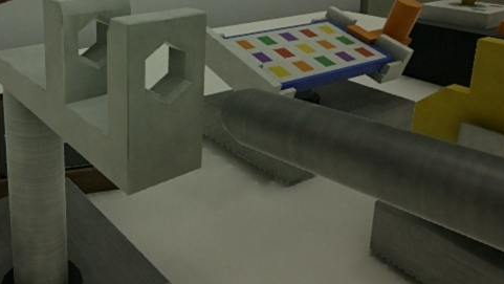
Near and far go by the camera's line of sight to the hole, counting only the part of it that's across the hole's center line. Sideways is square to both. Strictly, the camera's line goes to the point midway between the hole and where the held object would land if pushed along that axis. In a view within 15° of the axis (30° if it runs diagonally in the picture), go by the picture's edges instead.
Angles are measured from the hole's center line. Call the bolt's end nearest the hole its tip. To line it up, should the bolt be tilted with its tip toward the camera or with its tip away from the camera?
Tilt it 3° with its tip away from the camera.

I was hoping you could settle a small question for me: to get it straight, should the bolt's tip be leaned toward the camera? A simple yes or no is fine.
No

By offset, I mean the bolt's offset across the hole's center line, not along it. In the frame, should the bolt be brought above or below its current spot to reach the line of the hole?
Above

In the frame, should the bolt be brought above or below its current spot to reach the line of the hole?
Above

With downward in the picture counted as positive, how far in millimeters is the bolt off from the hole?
+1.5 mm

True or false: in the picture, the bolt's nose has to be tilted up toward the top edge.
True

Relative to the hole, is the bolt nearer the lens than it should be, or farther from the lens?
Nearer

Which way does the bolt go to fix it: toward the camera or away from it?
Away from the camera, 2.9 mm.

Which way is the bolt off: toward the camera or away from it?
Toward the camera, 2.9 mm.
